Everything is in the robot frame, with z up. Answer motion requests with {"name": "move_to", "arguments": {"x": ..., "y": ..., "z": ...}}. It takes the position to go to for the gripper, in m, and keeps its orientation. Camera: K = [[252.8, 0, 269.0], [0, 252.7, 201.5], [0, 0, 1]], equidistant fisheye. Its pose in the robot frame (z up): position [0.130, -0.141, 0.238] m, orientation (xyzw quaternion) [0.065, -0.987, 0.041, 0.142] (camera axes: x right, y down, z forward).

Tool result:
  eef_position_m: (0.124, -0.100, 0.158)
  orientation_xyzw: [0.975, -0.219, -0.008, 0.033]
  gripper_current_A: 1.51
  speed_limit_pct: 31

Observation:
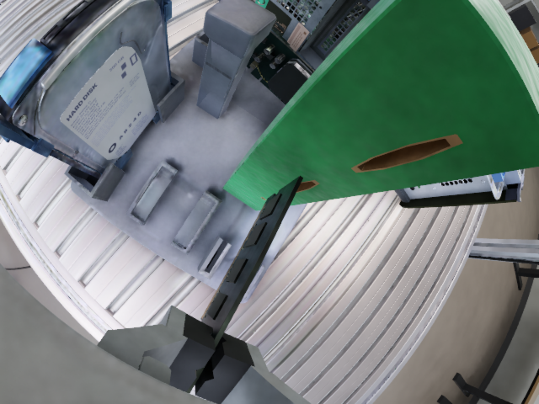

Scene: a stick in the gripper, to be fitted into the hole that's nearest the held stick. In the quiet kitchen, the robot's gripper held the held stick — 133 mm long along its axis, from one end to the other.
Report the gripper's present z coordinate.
0.158 m
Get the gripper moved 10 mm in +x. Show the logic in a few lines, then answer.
Now at (0.124, -0.100, 0.158)
Move by (0.010, 0.000, 0.000)
x: 0.124 + 0.010 = 0.134
y: -0.100 + 0.000 = -0.100
z: 0.158 + 0.000 = 0.158
Final answer: {"name": "move_to", "arguments": {"x": 0.134, "y": -0.100, "z": 0.158}}
